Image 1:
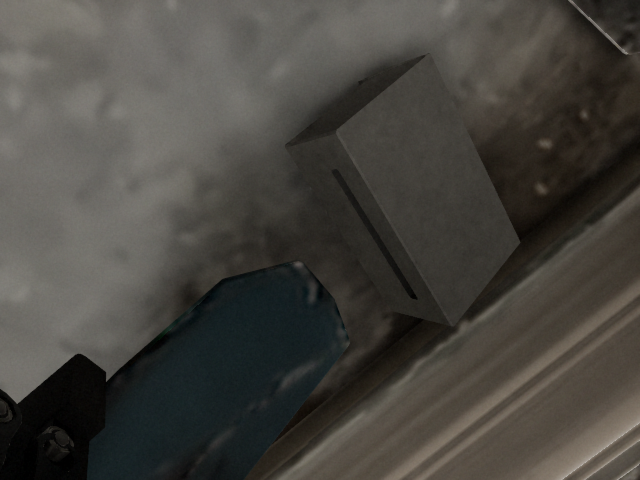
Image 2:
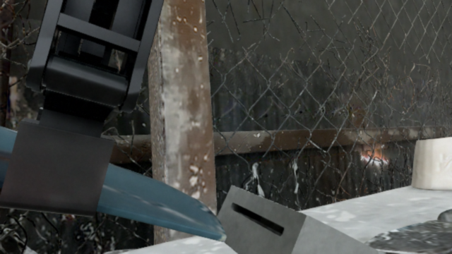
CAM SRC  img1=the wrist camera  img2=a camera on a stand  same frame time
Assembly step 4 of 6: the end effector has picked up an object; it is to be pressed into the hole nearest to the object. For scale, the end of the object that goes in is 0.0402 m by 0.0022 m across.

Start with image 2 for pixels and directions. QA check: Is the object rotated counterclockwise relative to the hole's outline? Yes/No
No

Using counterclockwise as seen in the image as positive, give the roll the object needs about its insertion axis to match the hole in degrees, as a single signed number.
10
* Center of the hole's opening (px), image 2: (253, 216)

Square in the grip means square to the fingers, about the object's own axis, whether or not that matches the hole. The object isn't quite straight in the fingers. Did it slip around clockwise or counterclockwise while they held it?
It slipped around clockwise, 6 degrees.

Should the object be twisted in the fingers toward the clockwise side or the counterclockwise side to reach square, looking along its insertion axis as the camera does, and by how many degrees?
the counterclockwise side, 6 degrees
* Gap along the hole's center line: 16 mm
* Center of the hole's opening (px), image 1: (376, 238)
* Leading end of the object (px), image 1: (325, 286)
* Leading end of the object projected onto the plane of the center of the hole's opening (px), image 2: (249, 232)

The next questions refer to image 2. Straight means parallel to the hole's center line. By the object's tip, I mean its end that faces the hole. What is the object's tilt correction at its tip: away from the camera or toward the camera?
The tip needs 2° toward the camera.

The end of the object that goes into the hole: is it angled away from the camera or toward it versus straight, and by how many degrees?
Away from the camera, 2°

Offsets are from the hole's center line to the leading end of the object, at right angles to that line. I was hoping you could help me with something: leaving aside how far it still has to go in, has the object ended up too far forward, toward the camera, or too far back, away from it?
forward

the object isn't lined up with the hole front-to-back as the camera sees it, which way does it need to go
back, away from the camera
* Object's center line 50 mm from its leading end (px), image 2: (74, 171)
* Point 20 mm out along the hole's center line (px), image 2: (210, 197)
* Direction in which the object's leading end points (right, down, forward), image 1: [0.69, -0.66, 0.30]
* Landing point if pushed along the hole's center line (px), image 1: (367, 244)
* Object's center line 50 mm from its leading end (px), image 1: (165, 449)
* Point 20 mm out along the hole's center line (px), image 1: (322, 293)
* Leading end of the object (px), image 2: (214, 217)
